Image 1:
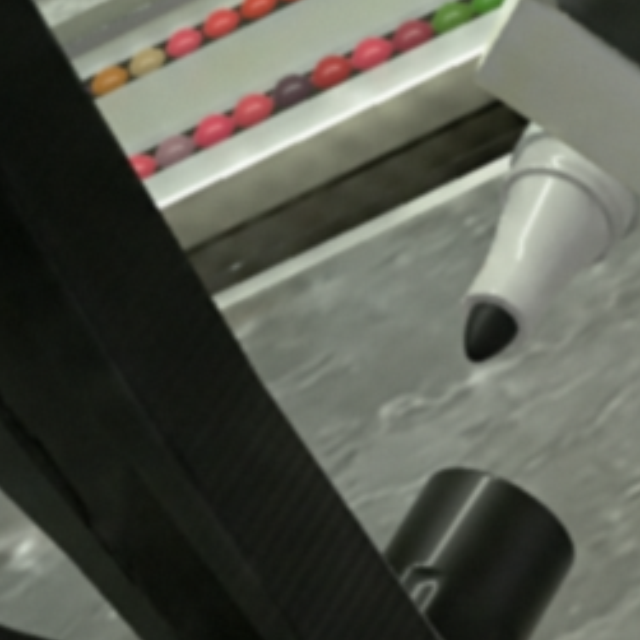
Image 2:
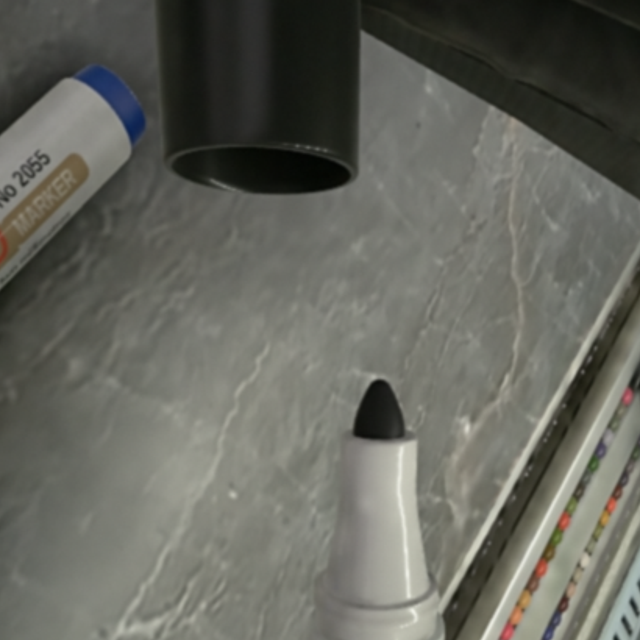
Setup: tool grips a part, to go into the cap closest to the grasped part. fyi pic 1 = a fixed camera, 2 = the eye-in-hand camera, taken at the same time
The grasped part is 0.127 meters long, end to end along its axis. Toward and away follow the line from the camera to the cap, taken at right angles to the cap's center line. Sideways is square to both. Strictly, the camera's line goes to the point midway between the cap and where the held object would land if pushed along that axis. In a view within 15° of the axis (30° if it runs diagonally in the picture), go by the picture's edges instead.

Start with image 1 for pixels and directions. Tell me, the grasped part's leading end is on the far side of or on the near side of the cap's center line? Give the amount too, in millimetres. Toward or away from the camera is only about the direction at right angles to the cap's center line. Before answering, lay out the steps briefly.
Image 1: leading end at (471, 359), cap at (500, 522)
Image 2: leading end at (379, 378), cap at (262, 173)
Let g be the gap along the axis, d the offset away from image 1's camera, and s the offset to the right in image 1
s ≈ -9.4 mm
In image 1 it looks 11.1 mm out along the axis: 0.88 g - 0.48 d - 0.01 s = 11.1
In image 2 it looks 15.2 mm out along the axis: 0.97 g + 0.23 d + 0.01 s = 15.2
Solving: g = 14.8 mm, d = 4.2 mm
Answer: far side, 4.2 mm
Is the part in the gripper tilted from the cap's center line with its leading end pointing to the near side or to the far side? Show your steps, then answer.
Leading end at (471, 359)
20 mm back along its center line: (560, 214)
If it were straight, that would be at (570, 203)
The difference has a component of 13.4 px to the far side
At about 6.5 px/mm, that's 13.4 / 6.5 = 2.1 mm
Its rear end leans asin(2.1 / 20) = 6° that way, so its leading end points to the near side
Answer: near side
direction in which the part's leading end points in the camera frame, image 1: [-0.37, 0.75, -0.54]
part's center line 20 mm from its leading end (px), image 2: (376, 587)
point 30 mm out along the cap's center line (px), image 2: (271, 563)
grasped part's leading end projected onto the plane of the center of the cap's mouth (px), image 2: (383, 191)
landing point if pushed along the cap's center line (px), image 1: (392, 483)
